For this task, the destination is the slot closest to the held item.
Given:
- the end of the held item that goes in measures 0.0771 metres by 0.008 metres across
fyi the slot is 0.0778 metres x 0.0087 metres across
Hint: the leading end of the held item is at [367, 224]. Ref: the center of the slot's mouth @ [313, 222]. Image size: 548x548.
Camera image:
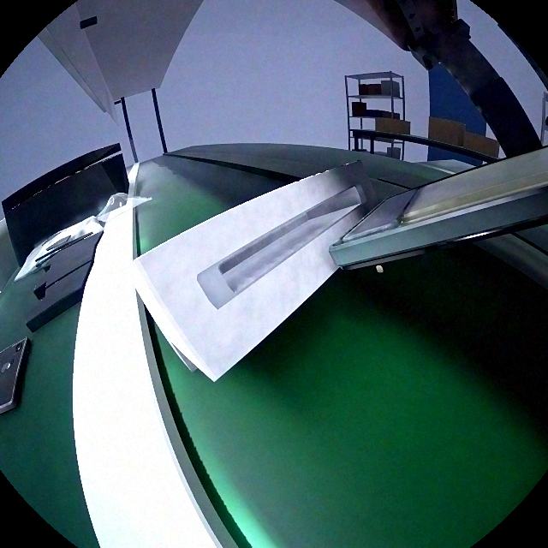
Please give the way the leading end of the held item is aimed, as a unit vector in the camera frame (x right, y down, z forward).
[-0.62, 0.16, 0.77]
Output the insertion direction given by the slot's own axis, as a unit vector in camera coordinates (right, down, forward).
[-0.60, 0.07, 0.80]
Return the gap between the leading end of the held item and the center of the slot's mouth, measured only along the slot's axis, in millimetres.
4
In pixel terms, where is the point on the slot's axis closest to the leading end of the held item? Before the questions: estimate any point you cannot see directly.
[321, 220]
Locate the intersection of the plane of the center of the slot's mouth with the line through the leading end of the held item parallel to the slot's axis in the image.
[360, 226]
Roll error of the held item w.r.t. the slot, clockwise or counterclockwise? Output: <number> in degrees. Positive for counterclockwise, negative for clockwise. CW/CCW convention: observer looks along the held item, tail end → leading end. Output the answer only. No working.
-1
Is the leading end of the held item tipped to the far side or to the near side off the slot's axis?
Near side
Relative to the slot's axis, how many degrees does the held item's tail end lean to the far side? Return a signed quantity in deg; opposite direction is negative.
4
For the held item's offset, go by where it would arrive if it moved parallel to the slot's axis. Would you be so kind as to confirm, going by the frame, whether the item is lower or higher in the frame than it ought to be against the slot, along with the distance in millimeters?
Lower, 6 mm
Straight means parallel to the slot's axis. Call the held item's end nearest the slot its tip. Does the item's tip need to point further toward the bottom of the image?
No
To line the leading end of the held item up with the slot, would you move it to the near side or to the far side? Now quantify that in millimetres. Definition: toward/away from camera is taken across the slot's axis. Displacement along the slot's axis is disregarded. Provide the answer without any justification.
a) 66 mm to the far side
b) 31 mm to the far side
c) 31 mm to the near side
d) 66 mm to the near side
c
